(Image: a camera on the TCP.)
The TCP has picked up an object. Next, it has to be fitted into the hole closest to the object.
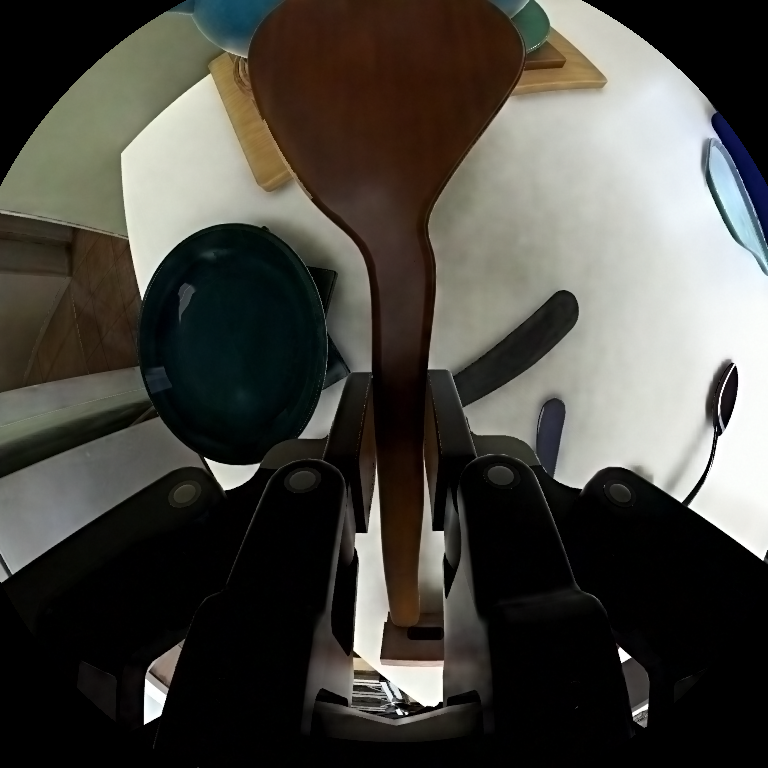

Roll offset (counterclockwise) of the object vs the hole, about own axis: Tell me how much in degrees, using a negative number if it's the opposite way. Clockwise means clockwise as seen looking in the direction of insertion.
3
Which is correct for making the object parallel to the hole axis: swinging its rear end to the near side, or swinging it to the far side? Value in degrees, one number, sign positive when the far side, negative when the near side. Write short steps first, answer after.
Leading end at (405,623)
50 mm back along its center line: (405,597)
If it were straight, that would be at (406,597)
The difference has a component of 0.5 px to the near side
At about 1.52 px/mm, that's 0.5 / 1.52 = 0.3 mm
Its rear end leans asin(0.3 / 50) = 0° that way
Answer: 0
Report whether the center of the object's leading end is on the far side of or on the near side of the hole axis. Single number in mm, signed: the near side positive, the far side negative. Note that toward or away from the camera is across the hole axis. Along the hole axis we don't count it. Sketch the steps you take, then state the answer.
Leading end at (405,623), hole at (425,633)
Gap along the axis ≈ 0.4 mm
Pushed straight in, it lands at (405,623)
Its miss has a component of 7.8 px to the far side
Scale that way ≈ 1.26 px/mm
Offset = 7.8 / 1.26 = 6.2 mm
Answer: -6.2
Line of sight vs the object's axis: 18°
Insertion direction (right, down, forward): [0.04, 0.90, 0.43]
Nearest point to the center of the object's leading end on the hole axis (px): (425,633)
